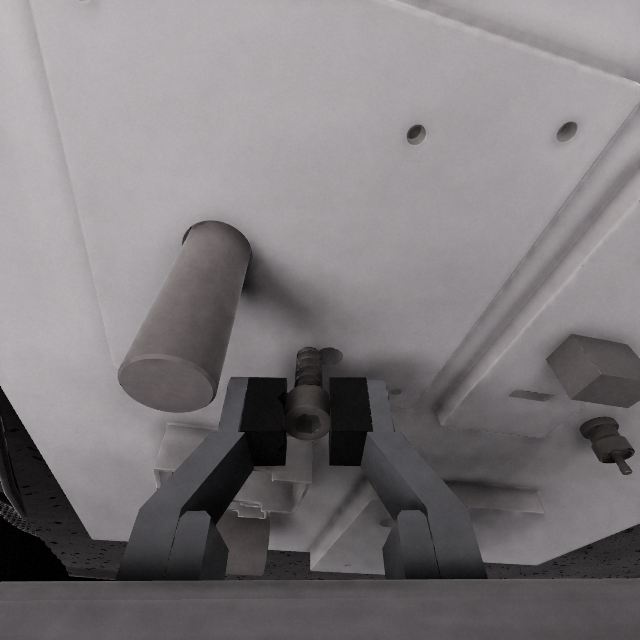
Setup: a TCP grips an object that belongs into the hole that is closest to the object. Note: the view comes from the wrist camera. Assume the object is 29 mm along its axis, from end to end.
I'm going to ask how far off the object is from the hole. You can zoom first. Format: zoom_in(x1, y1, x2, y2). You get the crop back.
zoom_in(240, 310, 370, 440)
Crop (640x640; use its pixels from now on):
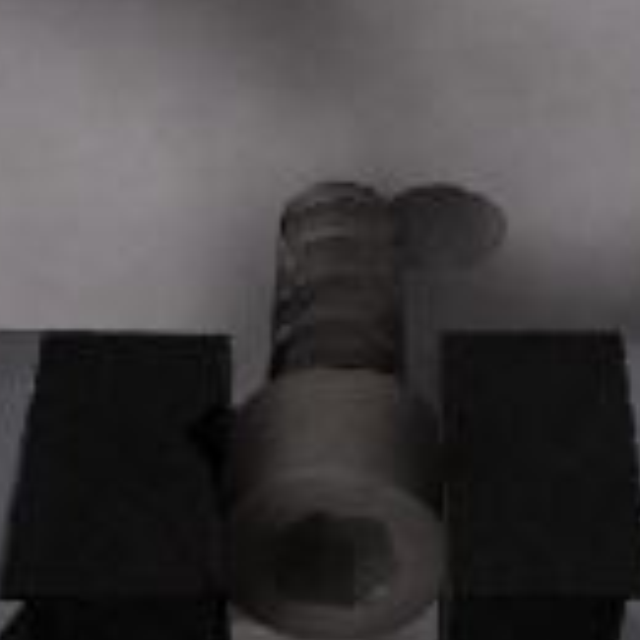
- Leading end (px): (341, 228)
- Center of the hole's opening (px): (439, 232)
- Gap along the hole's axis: 1.6 mm
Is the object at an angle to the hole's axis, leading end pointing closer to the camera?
No
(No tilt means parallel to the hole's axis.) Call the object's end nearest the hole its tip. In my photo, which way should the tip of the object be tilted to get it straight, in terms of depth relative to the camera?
Toward the camera
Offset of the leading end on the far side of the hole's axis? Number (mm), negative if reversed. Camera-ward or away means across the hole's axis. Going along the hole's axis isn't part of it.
-2.3
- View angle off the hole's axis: 48.9°
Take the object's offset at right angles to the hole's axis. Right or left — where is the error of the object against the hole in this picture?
Left
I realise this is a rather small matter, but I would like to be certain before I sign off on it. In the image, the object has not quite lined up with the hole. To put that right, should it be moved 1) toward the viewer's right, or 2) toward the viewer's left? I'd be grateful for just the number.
1
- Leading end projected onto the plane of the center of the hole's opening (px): (342, 210)
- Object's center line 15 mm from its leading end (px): (336, 384)
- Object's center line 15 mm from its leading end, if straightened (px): (338, 419)
